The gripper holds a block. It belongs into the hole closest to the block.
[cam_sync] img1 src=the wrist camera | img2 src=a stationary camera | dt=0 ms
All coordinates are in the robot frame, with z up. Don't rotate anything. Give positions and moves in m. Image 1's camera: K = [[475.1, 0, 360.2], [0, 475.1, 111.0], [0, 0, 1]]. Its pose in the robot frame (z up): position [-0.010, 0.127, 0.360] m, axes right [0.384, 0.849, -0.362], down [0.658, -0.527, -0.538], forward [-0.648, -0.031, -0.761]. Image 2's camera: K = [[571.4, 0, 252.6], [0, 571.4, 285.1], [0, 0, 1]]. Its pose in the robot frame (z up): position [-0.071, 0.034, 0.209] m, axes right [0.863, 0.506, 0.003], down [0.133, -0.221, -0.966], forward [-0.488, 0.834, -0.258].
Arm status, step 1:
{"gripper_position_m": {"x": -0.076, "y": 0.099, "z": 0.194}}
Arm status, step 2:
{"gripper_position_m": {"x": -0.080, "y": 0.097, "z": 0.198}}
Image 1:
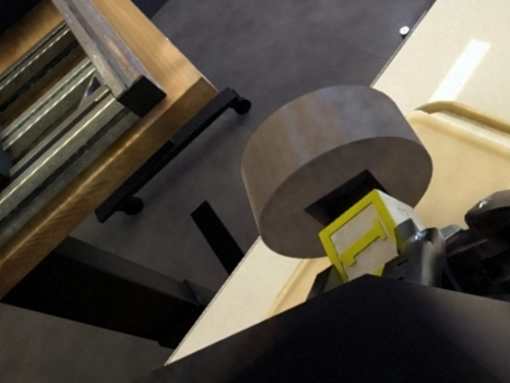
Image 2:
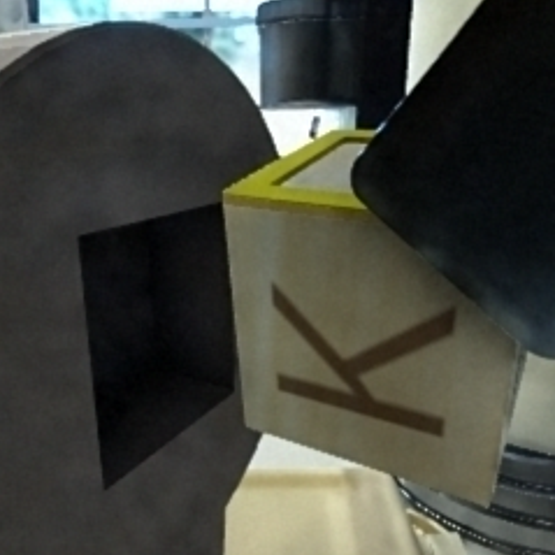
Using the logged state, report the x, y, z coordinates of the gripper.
{"x": -0.080, "y": 0.097, "z": 0.198}
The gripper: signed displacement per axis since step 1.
{"x": -0.004, "y": -0.002, "z": 0.004}
